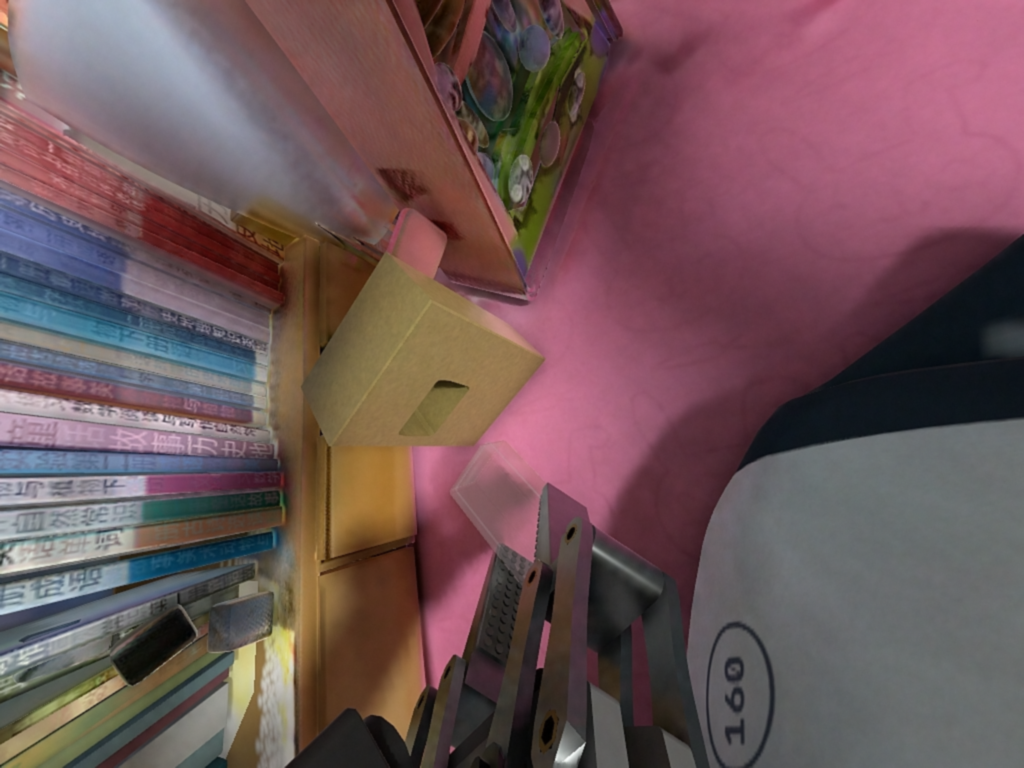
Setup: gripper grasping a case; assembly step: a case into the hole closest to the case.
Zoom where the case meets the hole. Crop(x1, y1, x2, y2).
crop(370, 360, 610, 600)
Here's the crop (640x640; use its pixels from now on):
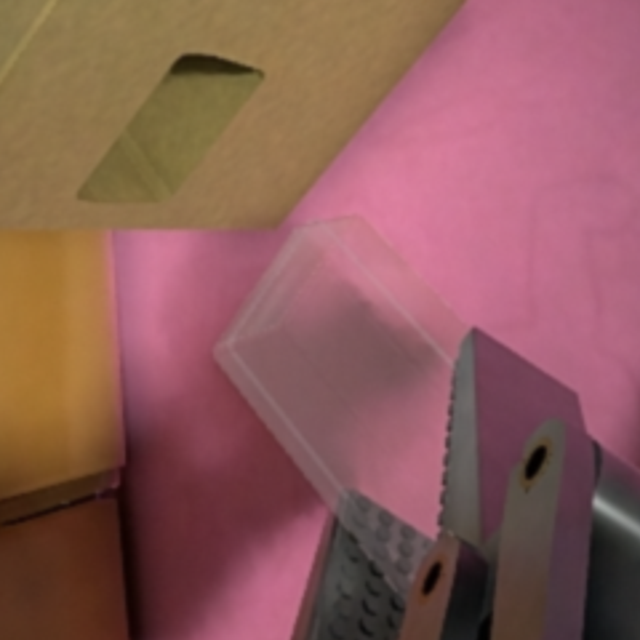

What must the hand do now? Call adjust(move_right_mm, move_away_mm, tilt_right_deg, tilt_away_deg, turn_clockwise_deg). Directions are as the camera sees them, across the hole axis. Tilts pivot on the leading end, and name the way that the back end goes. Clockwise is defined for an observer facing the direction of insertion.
adjust(-0.7, -16.8, -4, -1, 6)

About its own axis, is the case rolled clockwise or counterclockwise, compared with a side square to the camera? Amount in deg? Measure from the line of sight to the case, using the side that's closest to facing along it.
counterclockwise, 34°

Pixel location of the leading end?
[283, 276]

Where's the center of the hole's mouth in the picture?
[174, 133]

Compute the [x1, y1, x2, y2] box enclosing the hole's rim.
[69, 48, 271, 205]

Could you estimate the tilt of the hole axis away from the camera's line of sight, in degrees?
57°

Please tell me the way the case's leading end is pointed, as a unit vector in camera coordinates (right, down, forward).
[-0.66, -0.61, 0.44]

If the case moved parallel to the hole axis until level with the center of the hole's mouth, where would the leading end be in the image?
[200, 164]

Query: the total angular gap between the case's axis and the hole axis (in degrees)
4°
